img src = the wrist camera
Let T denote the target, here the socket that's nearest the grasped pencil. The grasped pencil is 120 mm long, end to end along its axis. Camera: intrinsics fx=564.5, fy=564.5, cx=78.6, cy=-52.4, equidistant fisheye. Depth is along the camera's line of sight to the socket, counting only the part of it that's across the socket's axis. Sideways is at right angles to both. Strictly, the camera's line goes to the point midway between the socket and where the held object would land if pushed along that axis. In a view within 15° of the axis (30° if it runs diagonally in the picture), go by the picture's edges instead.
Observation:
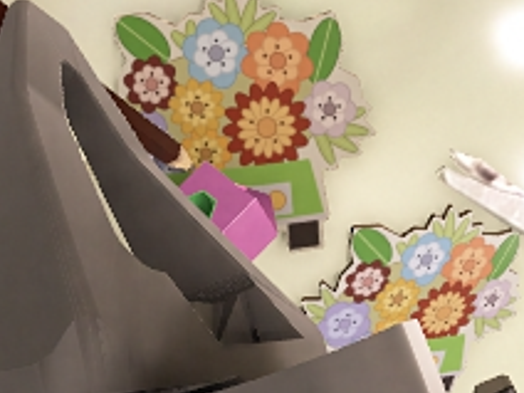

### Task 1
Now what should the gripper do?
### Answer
Swing the grasped pencil's back end 10.3° right and 2.4° away from the camera, pivoting on its leading end. Shift the grasped pencil 6.5 mm left and 3.3 mm away from the camera. Then guide it straight in.
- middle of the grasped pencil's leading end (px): (195, 169)
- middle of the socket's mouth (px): (197, 208)
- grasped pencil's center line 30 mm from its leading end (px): (137, 127)
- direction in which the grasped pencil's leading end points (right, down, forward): [0.60, 0.61, 0.52]
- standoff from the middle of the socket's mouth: 22.0 mm
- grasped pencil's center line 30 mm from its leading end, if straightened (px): (152, 110)
